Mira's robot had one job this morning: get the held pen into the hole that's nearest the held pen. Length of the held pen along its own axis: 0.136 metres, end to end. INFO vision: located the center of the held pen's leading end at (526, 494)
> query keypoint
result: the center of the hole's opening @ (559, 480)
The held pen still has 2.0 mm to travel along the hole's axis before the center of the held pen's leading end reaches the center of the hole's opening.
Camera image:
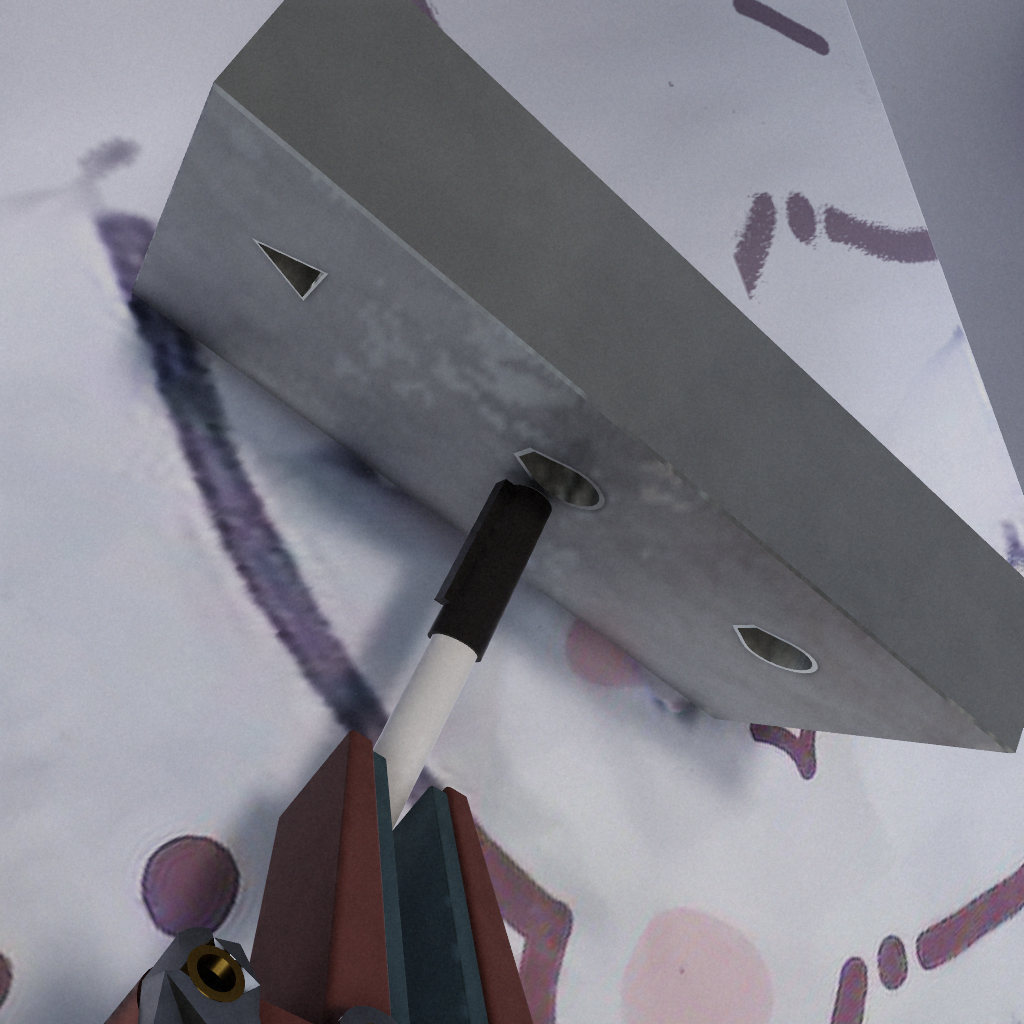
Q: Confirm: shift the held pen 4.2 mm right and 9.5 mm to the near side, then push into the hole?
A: No. Tilt the held pen's tail end 3° left and 5° to the far side, pivoting on its leading end. Then make that move, and slide it straight in.
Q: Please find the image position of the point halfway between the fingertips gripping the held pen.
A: (374, 820)
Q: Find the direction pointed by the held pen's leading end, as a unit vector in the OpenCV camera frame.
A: [0.41, -0.81, 0.43]
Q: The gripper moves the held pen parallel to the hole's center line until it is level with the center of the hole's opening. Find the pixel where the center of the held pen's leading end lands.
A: (531, 486)
